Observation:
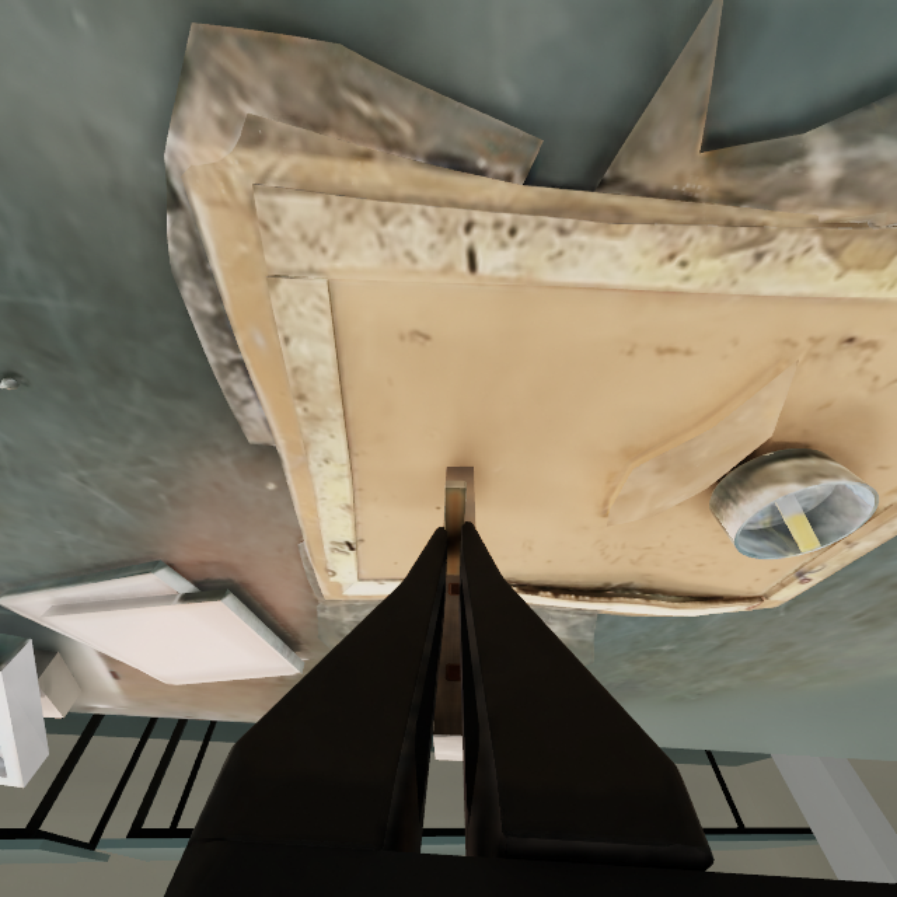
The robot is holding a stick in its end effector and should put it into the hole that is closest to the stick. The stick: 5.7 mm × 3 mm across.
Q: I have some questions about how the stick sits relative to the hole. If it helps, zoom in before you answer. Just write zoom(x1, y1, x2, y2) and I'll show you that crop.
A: zoom(360, 480, 510, 630)
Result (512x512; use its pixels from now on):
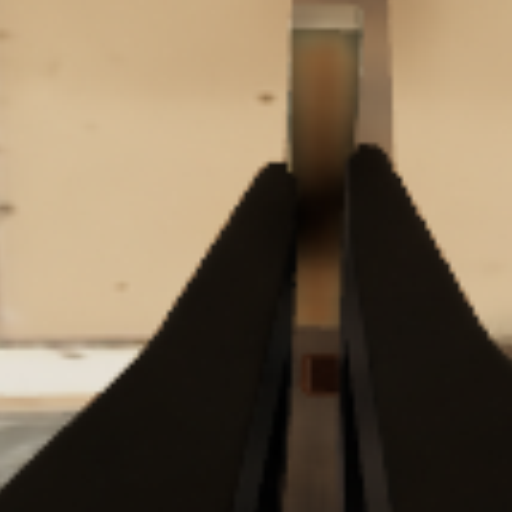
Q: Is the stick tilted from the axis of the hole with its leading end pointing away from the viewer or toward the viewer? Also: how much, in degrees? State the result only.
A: 1° away
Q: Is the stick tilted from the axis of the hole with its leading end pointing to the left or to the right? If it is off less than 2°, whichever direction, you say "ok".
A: ok
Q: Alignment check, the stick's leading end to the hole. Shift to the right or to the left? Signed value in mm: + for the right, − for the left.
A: 2.3
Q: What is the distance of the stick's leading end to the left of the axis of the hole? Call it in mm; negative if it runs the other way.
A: 2.3
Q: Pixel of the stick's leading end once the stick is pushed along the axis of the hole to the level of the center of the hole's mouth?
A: [317, 330]
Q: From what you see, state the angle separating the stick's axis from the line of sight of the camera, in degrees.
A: 30
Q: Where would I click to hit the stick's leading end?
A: [317, 315]
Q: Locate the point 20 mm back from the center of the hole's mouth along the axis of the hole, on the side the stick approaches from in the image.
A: [343, 257]
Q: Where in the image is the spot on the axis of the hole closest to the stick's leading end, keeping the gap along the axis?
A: [339, 359]
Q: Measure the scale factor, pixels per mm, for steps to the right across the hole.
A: 10.2
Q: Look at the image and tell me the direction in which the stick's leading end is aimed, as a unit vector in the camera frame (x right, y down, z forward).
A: [-0.01, 0.75, 0.66]
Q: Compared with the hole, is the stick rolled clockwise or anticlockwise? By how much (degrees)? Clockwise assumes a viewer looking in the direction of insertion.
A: 0°
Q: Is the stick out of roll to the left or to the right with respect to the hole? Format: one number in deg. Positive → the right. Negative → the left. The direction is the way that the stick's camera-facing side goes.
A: 0
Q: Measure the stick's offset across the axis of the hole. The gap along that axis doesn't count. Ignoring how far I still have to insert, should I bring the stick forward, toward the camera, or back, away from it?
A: I should bring it forward.
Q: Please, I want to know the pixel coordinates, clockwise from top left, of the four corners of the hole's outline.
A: [307, 356], [371, 357], [372, 393], [306, 391]
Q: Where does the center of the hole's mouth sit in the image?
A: [339, 374]
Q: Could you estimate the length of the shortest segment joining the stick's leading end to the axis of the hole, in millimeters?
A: 5.2
